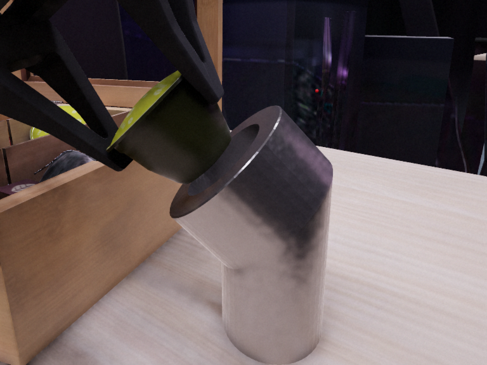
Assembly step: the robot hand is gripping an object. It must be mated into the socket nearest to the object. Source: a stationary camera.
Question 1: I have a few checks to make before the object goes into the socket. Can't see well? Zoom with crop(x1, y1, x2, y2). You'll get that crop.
crop(70, 50, 300, 280)
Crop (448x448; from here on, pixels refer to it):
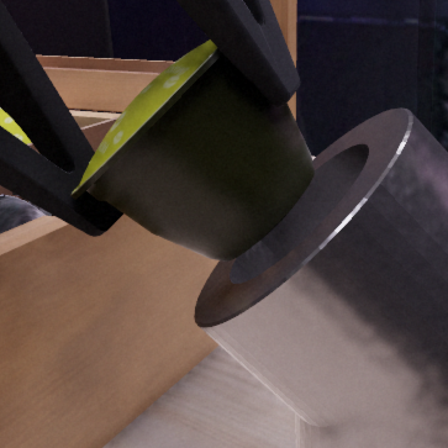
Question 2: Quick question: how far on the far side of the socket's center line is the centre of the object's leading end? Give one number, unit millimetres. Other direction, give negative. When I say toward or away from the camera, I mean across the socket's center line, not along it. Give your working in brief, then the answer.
Leading end at (271, 217), socket at (297, 212)
Gap along the axis ≈ 5.1 mm
Pushed straight in, it lands at (287, 232)
Its miss has a component of 6.8 px towards the camera
Scale that way ≈ 0.98 px/mm
Offset = 6.8 / 0.98 = 6.9 mm
Answer: -6.9
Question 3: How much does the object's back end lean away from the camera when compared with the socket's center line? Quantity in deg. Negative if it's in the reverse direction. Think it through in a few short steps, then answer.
If it were straight, the object would be seen about 78° from end-on
It's seen about 79° from end-on
Its back end leans 79 - 78 = 1° away from the camera, so its leading end points towards the camera
Answer: +1
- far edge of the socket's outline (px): (283, 199)
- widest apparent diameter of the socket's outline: 192 px
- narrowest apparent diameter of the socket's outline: 44 px
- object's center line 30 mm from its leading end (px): (174, 122)
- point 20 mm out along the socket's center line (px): (237, 152)
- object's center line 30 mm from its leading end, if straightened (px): (174, 122)
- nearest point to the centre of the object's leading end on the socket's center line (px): (282, 197)
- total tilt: 1°
